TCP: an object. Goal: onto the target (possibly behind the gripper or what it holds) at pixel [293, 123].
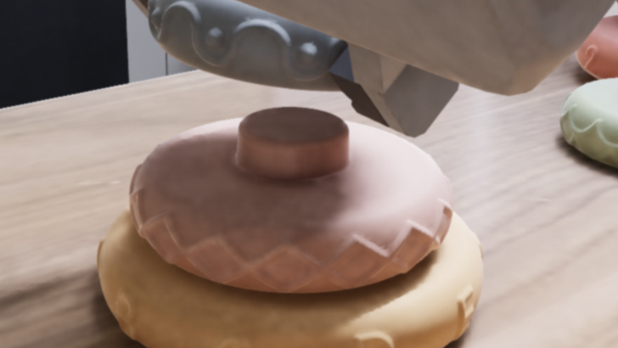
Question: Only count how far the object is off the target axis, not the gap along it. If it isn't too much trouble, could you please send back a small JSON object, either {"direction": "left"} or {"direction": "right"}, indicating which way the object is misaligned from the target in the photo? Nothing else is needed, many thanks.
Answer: {"direction": "left"}
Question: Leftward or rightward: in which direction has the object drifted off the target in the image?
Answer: Leftward
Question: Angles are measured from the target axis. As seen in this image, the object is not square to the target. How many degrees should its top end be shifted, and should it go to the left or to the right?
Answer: 6 degrees, to the left
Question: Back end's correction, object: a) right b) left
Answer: b
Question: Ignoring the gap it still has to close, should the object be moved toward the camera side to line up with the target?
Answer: Yes
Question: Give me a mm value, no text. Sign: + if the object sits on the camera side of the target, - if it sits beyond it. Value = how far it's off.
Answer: -1.2
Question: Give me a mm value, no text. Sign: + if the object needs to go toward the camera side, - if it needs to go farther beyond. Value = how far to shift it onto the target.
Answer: 1.2
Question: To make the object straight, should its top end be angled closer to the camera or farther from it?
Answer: It should be angled closer to the camera.
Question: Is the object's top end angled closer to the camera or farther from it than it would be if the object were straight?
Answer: It's angled farther from the camera.
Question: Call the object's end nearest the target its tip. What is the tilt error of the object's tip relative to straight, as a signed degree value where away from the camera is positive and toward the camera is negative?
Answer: -4°
